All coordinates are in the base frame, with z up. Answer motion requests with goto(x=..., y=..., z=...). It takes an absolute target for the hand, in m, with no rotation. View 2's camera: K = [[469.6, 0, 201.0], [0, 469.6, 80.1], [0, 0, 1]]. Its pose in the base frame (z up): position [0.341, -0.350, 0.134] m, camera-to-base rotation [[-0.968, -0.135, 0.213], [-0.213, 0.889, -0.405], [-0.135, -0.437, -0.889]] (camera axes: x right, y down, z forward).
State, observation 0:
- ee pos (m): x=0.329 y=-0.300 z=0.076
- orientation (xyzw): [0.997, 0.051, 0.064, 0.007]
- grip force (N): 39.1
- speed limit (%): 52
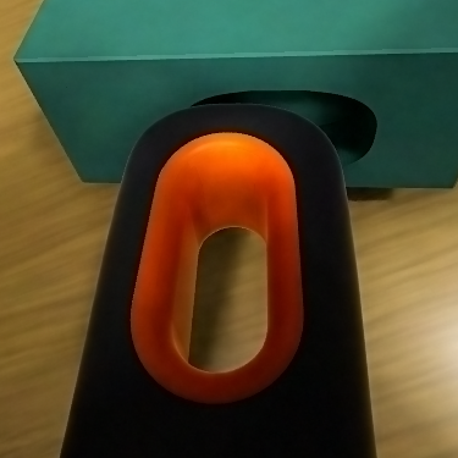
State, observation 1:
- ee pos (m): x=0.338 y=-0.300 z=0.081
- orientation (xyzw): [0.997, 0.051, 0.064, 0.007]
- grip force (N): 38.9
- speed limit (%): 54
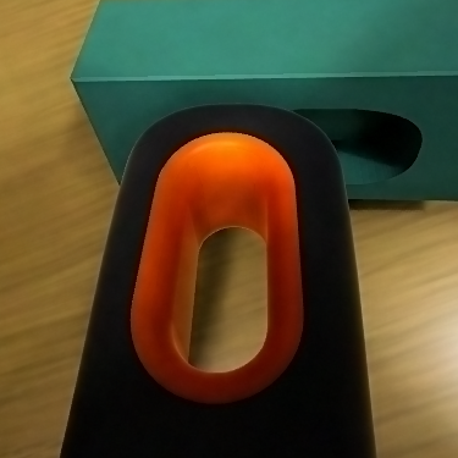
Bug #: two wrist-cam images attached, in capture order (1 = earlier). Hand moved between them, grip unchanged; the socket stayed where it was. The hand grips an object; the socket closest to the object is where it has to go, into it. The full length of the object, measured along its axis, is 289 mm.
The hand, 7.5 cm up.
goto(x=0.338, y=-0.300, z=0.156)
